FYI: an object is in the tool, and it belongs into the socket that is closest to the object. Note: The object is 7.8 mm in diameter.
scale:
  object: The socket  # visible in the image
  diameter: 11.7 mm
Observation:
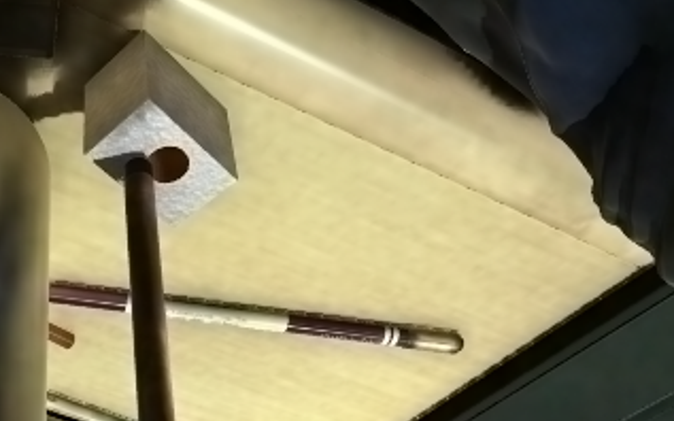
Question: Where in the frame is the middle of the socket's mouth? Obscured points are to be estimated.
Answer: [167, 165]
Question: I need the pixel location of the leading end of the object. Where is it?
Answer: [137, 166]
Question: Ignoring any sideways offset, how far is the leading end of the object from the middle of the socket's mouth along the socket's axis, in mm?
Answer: 2 mm
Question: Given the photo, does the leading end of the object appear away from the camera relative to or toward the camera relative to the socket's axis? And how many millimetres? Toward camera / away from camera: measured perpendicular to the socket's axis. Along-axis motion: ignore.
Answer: 2 mm toward
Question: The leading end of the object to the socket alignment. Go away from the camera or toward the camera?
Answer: away
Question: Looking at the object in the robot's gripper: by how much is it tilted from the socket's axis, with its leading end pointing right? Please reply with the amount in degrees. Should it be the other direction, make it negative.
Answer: -1
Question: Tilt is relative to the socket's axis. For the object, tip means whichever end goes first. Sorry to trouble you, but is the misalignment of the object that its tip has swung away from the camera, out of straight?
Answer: No
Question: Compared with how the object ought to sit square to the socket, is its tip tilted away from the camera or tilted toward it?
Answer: Toward it
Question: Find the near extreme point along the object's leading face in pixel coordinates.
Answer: [136, 155]
